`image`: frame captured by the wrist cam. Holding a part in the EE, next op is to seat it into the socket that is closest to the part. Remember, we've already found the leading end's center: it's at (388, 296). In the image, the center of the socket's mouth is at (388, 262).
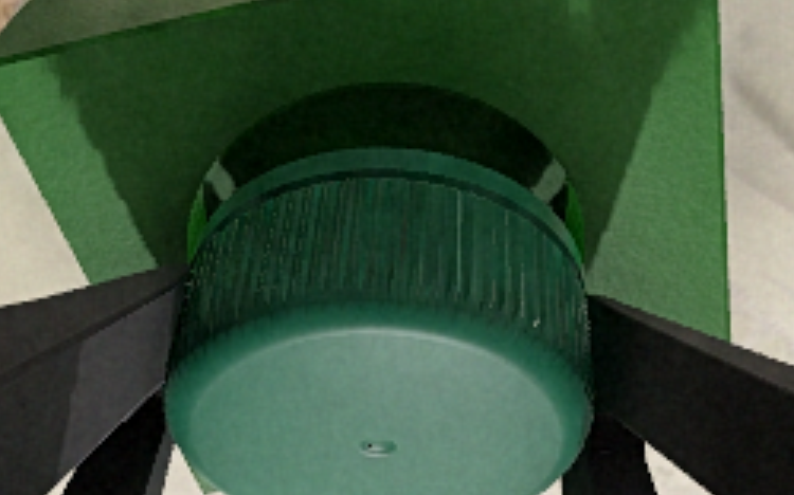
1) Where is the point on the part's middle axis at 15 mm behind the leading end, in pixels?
(383, 410)
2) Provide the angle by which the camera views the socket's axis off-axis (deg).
36.0 degrees
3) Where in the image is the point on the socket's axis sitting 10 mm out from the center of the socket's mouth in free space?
(389, 317)
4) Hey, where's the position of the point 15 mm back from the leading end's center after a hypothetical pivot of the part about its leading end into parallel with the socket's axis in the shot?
(390, 391)
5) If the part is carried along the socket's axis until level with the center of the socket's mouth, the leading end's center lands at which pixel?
(388, 267)
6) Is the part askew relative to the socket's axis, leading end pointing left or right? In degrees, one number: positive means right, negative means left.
2.7
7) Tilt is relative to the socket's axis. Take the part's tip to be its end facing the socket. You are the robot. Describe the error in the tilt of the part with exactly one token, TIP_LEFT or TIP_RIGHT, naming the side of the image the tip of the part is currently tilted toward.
TIP_RIGHT
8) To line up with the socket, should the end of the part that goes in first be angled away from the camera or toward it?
away
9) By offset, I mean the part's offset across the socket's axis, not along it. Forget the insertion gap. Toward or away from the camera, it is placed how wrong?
Too far away from the camera
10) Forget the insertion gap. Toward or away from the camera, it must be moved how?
Toward the camera
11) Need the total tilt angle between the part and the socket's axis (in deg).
11.5 degrees
